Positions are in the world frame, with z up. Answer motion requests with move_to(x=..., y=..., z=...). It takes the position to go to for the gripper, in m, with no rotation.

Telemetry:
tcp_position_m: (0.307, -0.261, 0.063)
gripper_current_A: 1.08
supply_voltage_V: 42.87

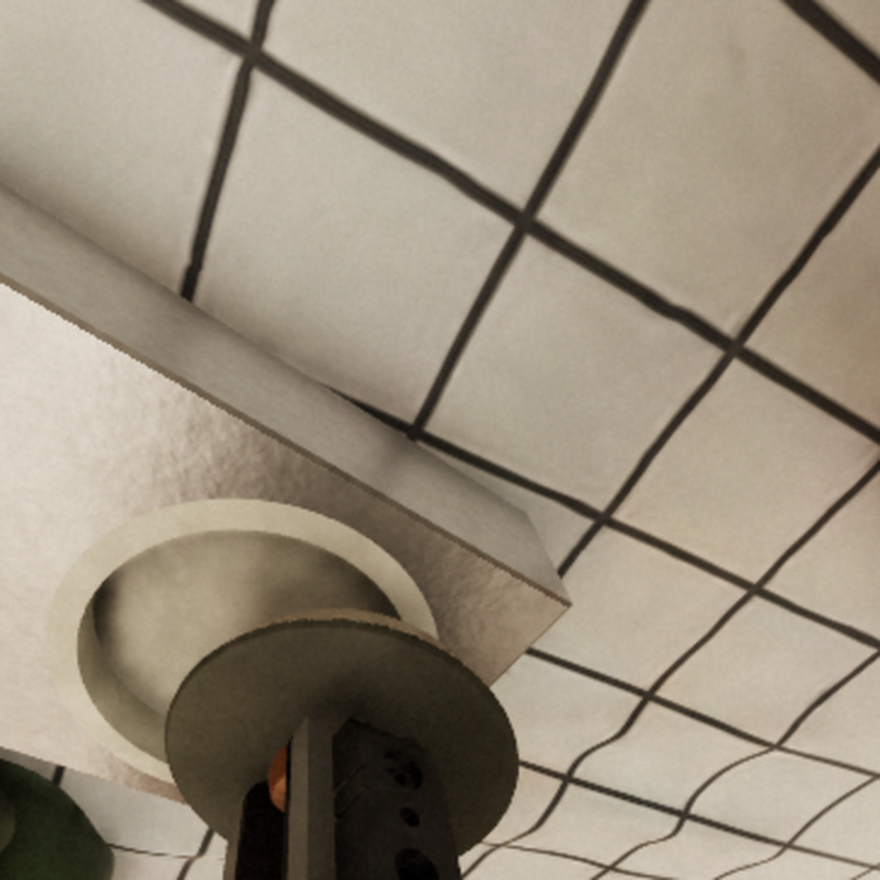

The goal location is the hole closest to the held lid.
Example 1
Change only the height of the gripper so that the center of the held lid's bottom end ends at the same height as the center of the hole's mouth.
move_to(x=0.307, y=-0.261, z=0.054)
